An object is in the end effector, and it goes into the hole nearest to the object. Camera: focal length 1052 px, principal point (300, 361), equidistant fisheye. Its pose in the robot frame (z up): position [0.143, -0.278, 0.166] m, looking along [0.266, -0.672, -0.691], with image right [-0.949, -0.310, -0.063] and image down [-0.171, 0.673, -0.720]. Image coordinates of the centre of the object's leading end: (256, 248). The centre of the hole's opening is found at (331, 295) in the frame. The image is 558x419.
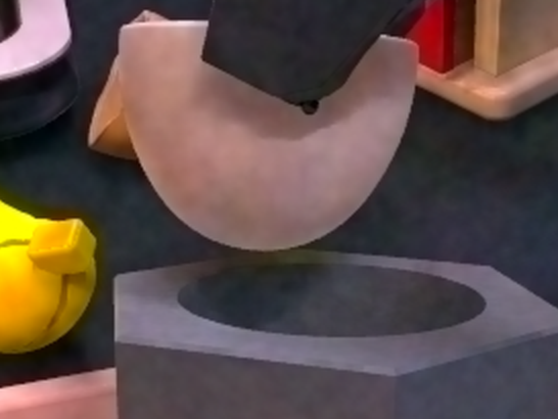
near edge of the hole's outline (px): (337, 337)
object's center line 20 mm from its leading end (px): (265, 100)
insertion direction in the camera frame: [-0.01, 0.96, 0.30]
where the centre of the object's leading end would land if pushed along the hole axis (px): (256, 279)

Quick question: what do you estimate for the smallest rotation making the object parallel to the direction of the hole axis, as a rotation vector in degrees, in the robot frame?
[-3, 2, 1]

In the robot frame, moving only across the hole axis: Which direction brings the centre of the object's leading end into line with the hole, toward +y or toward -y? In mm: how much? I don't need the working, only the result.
+y, 4 mm

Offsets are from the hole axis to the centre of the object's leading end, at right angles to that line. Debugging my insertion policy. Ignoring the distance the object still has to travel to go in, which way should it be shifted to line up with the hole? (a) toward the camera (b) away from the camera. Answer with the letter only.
a

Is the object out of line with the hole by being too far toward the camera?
No

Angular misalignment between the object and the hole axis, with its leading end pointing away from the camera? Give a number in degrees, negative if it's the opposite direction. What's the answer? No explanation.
-2.7

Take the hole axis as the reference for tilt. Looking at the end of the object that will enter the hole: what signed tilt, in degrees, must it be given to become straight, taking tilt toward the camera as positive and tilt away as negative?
-2.7°

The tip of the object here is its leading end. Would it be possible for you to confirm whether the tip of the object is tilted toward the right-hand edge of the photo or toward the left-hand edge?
It is tilted toward the left-hand edge.

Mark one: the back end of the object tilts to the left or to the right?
right

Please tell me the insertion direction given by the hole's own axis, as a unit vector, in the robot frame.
[-0.07, 0.45, -0.89]
